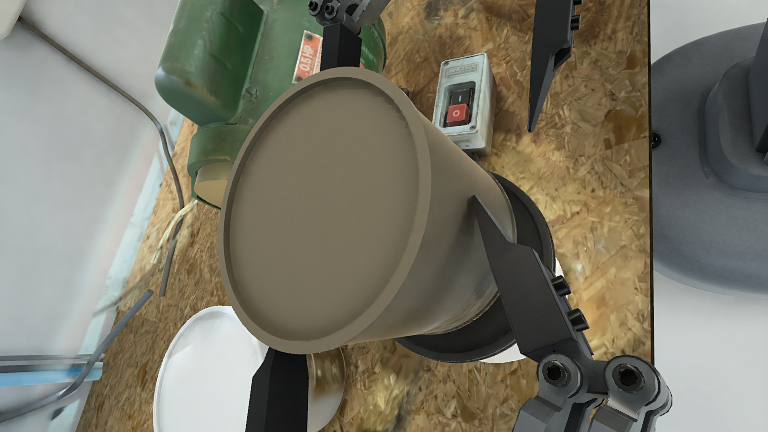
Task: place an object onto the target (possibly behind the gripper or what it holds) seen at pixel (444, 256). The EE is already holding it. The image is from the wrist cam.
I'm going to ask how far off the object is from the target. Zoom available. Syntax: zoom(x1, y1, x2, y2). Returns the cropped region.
zoom(270, 2, 700, 432)
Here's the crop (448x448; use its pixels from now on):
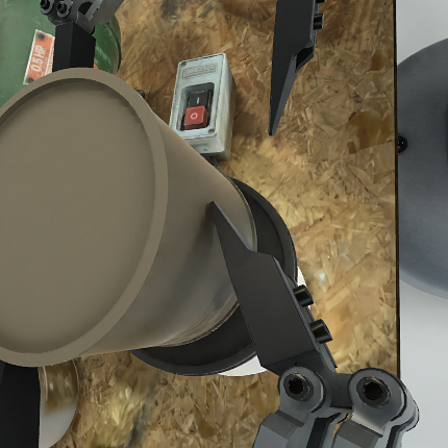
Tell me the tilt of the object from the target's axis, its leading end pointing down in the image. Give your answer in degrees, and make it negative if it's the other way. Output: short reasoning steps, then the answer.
Leading end at (159, 247)
50 mm back along its center line: (107, 230)
If it were straight, that would be at (116, 219)
The difference has a component of 9.0 px down in the image
At about 2.09 px/mm, that's 9.0 / 2.09 = 4.3 mm
Its tail end leans asin(4.3 / 50) = 5° that way, so its leading end points up in the image
=> -5
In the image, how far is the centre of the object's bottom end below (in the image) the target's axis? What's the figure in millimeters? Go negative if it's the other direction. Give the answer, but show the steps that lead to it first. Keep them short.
Leading end at (159, 247), target at (182, 265)
Gap along the axis ≈ 17.9 mm
Pushed straight on, it lands at (170, 254)
Its miss has a component of 11.9 px up in the image
Scale that way ≈ 1.64 px/mm
Offset = 11.9 / 1.64 = 7.3 mm
=> -7.3
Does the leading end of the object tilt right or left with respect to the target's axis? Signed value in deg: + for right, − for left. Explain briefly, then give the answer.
Leading end at (159, 247)
50 mm back along its center line: (107, 230)
If it were straight, that would be at (116, 219)
The difference has a component of 9.6 px left
At about 1.96 px/mm, that's 9.6 / 1.96 = 4.9 mm
Its tail end leans asin(4.9 / 50) = 6° that way, so its leading end points right
=> 6
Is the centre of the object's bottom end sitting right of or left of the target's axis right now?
left
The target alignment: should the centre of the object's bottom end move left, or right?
right
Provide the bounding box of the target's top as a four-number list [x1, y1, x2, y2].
[101, 179, 284, 364]
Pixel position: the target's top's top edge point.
(177, 180)
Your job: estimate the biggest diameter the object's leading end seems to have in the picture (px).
191 px
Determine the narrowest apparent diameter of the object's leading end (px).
169 px
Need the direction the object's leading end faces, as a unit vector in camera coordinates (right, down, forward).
[0.56, 0.20, 0.80]
